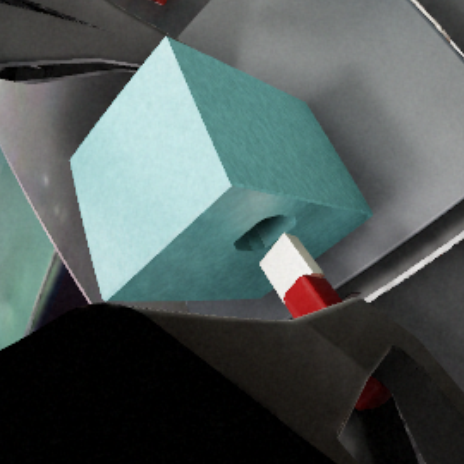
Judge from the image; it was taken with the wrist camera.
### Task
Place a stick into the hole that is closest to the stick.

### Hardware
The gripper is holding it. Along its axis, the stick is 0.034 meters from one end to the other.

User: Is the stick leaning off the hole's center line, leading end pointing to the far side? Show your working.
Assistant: If it were straight, the stick would be seen about 69° from end-on
It's seen about 53° from end-on
Its back end leans 69 - 53 = 16° to the near side, so its leading end points to the far side
So: yes
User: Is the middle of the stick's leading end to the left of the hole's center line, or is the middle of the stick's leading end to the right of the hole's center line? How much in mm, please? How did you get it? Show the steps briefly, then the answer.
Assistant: Leading end at (277, 249), hole at (265, 233)
Gap along the axis ≈ 4.2 mm
Pushed straight in, it lands at (268, 231)
Its miss has a component of 4.3 px right
Scale that way ≈ 5.32 px/mm
Offset = 4.3 / 5.32 = 0.8 mm
So: right, 0.8 mm
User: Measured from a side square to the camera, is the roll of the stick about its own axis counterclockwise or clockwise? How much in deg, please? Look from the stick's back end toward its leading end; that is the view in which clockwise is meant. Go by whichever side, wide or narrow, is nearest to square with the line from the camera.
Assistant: counterclockwise, 28°
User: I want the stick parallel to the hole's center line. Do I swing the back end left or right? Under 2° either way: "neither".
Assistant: left
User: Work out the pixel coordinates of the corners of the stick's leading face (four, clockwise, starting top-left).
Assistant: (283, 231), (296, 235), (271, 266), (258, 263)
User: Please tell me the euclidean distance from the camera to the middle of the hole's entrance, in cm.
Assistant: 9.1 cm
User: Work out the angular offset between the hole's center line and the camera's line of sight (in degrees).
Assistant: 67°
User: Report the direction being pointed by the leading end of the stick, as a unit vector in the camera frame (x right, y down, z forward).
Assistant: [-0.43, -0.53, 0.73]
